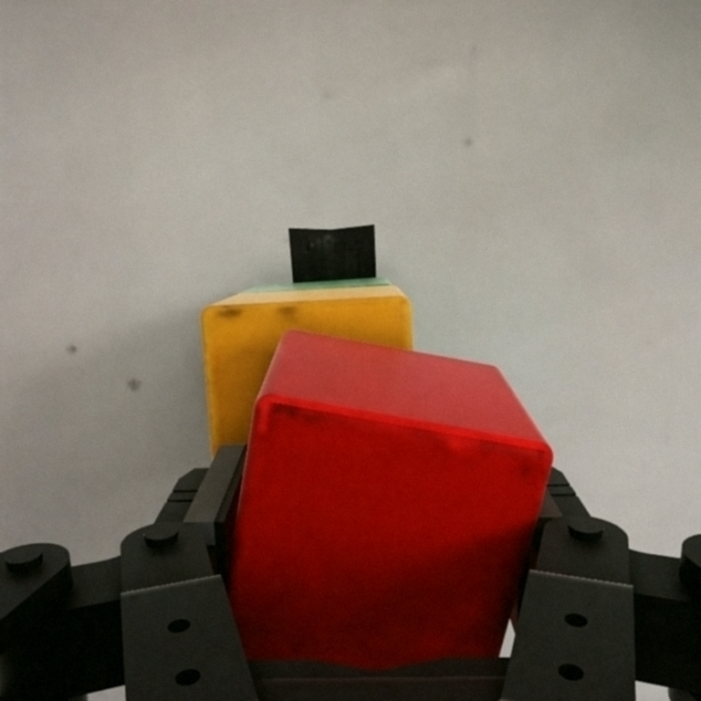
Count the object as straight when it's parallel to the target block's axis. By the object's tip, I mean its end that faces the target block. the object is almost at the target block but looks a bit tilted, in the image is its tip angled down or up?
its tip is angled up.

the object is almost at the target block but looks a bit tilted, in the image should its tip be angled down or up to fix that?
its tip should be angled down.

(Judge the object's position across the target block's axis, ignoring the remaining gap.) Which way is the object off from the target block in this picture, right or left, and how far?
Right, 14 mm

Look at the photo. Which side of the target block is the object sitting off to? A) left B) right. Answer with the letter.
B

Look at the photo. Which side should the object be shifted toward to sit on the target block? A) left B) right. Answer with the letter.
A

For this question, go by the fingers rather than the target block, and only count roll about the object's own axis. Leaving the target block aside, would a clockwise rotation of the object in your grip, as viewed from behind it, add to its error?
Yes

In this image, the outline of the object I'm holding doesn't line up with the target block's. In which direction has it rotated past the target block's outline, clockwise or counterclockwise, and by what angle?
Clockwise, 13.7°.

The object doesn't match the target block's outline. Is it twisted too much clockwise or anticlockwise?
clockwise

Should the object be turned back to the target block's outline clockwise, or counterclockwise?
counterclockwise

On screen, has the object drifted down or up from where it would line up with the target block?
Down
